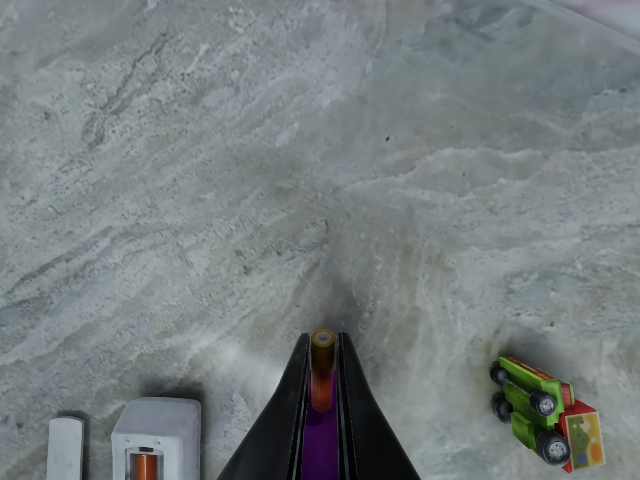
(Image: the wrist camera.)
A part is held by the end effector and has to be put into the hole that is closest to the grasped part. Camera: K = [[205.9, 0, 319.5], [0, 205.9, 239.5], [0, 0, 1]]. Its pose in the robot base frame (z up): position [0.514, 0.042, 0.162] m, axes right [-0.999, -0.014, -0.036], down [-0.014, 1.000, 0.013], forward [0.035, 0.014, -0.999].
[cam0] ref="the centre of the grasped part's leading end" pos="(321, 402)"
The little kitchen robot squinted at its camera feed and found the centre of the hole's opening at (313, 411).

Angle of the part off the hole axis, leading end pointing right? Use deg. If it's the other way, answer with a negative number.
1
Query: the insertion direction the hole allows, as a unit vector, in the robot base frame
[0.02, 0.97, -0.22]
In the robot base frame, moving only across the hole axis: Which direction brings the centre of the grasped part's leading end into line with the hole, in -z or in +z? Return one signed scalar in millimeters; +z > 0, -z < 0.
3.0
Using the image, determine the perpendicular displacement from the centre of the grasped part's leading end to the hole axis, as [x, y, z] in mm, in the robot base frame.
[4.1, 0.6, 3.0]
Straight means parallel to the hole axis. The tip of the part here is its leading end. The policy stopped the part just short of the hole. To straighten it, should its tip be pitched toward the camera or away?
Its tip should be pitched toward the camera.
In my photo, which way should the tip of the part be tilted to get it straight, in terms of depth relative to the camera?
Toward the camera
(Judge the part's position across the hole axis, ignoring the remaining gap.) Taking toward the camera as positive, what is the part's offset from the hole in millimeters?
-3.0 mm
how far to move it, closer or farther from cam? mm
closer, 3.0 mm
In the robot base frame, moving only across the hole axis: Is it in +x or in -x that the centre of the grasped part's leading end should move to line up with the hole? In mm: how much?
4.1 mm +x
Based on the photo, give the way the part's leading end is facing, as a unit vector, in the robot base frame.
[0.01, 0.94, -0.33]
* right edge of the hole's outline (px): (326, 412)
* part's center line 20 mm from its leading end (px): (322, 374)
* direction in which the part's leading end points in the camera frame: [-0.01, 0.94, 0.35]
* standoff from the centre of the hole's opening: 2.3 mm
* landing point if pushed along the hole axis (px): (321, 406)
